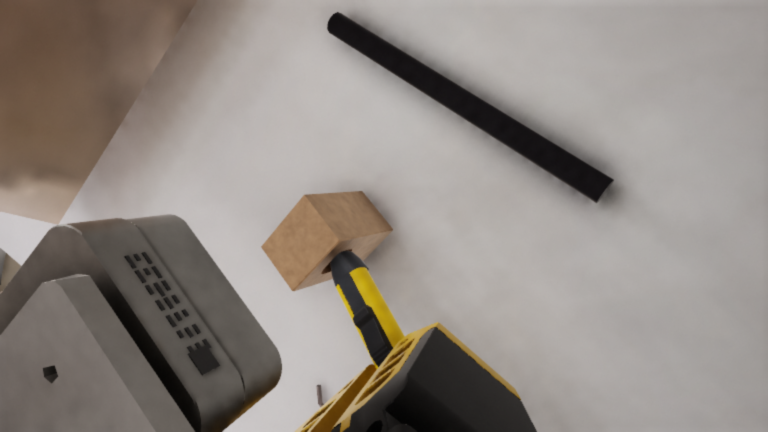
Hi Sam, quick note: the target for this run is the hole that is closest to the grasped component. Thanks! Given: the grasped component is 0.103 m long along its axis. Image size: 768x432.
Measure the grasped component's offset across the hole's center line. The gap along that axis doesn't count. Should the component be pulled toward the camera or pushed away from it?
pushed
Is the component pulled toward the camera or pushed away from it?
pulled
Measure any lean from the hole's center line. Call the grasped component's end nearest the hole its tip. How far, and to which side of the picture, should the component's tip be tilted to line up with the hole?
8° to the left
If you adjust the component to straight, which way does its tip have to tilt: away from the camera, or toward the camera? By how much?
Toward the camera, 10 degrees
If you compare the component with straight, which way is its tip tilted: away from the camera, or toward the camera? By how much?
Away from the camera, 10 degrees
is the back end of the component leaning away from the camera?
no
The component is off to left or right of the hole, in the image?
Right
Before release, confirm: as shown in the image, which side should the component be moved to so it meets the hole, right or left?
Left
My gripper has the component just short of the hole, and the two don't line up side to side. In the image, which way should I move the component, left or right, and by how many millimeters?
Left, 2.5 mm
